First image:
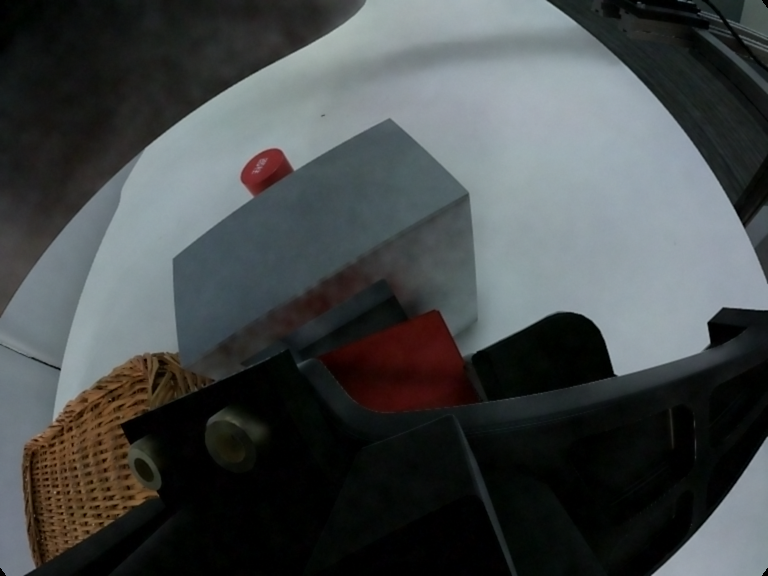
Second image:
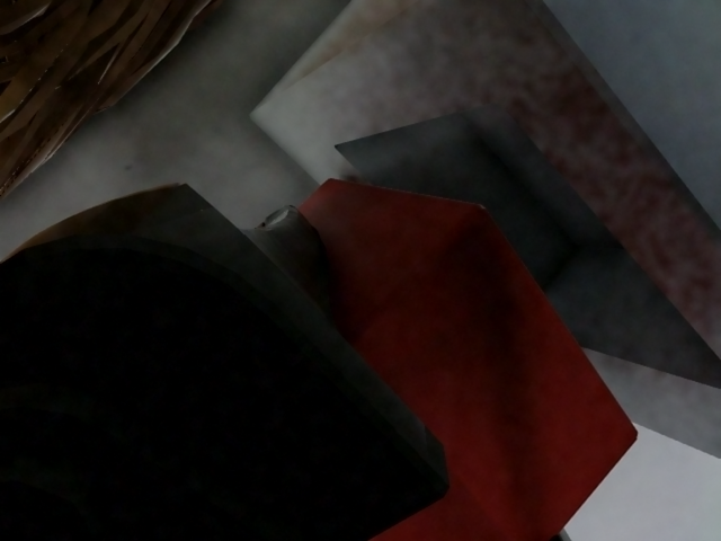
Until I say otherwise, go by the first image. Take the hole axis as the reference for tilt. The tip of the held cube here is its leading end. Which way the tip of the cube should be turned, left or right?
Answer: It should be turned to the left.

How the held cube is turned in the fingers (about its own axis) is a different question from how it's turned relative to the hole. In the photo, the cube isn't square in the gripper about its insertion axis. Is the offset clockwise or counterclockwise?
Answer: Clockwise

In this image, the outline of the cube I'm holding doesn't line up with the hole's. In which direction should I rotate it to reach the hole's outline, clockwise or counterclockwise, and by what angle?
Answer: Counterclockwise, 7°.

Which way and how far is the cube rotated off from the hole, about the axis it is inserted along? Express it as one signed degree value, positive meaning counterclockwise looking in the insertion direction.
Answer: -7°

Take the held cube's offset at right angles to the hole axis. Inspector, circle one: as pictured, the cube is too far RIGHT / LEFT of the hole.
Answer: Right

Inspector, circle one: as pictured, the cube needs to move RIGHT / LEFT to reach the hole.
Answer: Left

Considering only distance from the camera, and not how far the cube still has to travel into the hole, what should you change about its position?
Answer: Move it closer to the camera

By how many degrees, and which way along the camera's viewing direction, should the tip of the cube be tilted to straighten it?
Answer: 2° away from the camera
